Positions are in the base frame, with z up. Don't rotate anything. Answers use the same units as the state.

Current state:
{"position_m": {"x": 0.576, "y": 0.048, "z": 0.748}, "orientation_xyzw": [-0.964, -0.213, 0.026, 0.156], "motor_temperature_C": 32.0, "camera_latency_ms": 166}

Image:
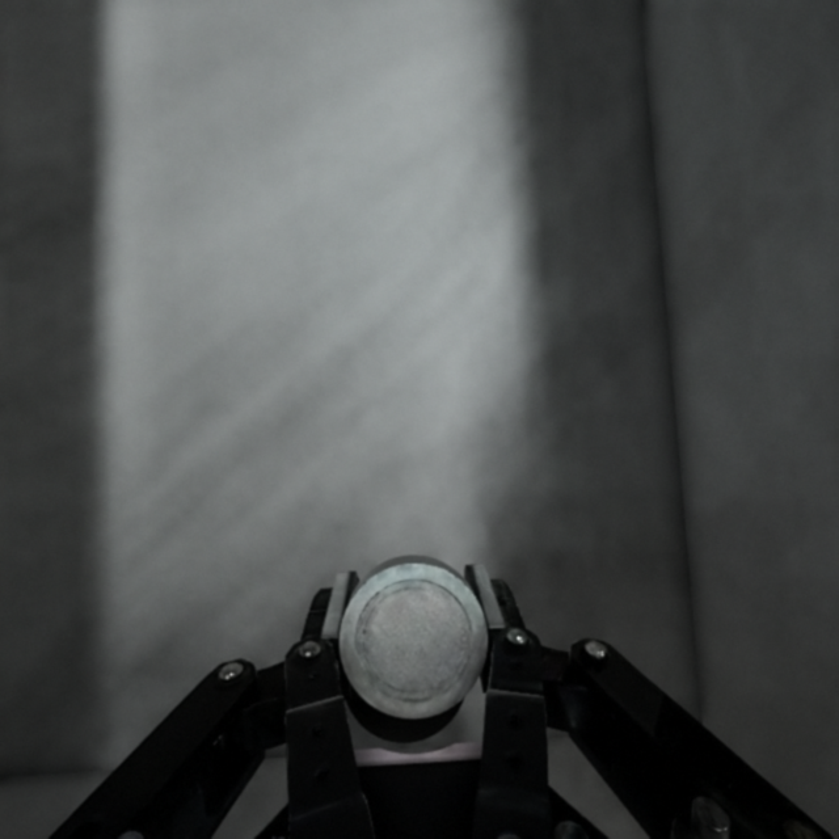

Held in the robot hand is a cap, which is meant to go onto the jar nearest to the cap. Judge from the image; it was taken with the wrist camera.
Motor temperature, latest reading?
32.0 C

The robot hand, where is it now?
{"x": 0.576, "y": 0.048, "z": 0.748}
